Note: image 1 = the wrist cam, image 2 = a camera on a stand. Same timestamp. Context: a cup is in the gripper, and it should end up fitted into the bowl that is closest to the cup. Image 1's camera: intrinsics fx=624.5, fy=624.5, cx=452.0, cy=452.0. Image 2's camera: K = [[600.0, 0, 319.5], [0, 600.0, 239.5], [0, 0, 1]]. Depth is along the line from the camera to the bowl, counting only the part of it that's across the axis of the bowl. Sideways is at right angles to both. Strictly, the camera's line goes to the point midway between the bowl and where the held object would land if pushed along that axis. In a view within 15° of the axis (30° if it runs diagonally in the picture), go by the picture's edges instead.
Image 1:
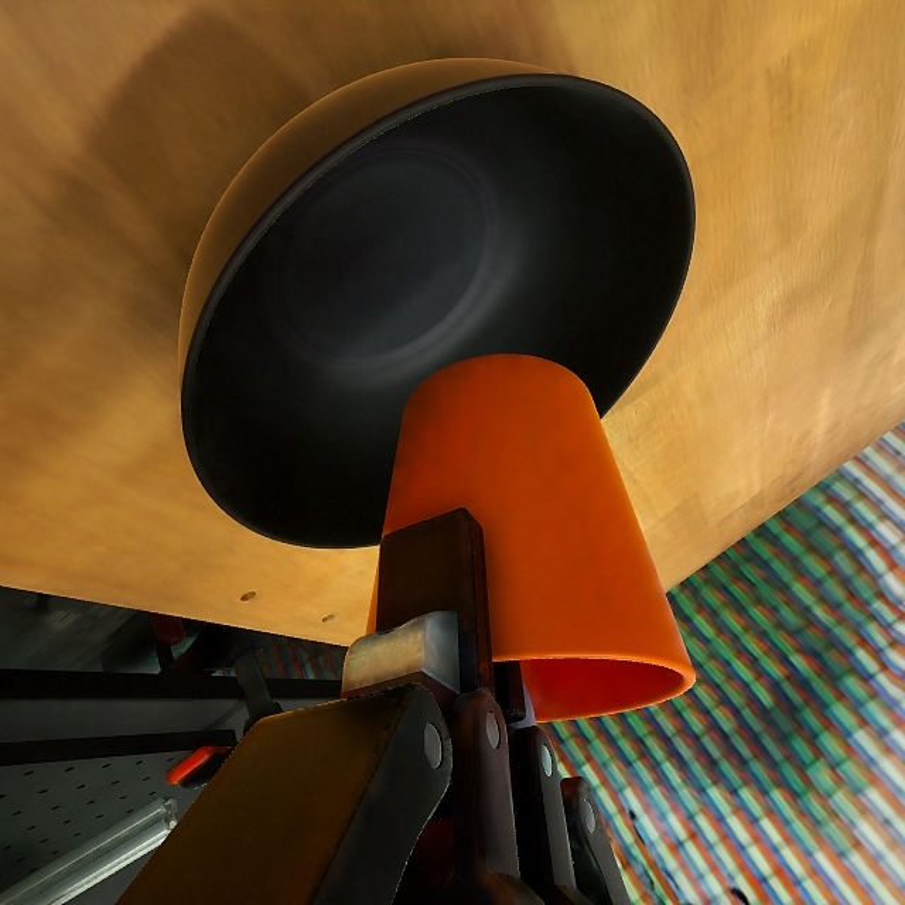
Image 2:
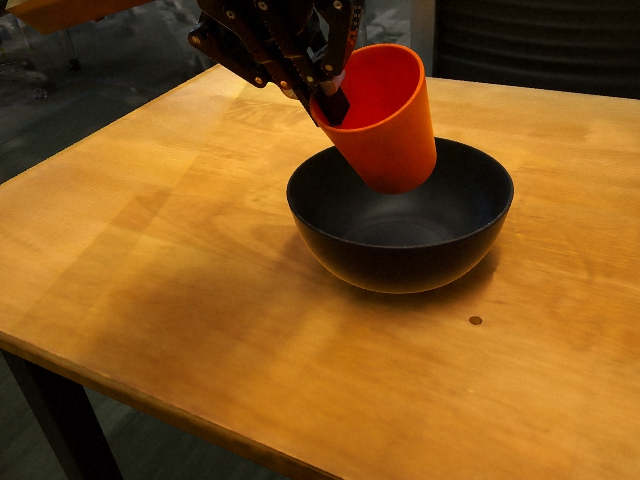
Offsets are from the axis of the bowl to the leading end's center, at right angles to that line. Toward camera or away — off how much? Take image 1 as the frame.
2.1 mm away from the camera.
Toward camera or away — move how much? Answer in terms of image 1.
2.1 mm toward the camera.
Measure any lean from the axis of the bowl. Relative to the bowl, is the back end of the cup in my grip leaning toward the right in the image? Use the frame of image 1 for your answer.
No
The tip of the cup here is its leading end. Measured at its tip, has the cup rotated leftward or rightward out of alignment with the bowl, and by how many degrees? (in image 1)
Rightward, 25.7°
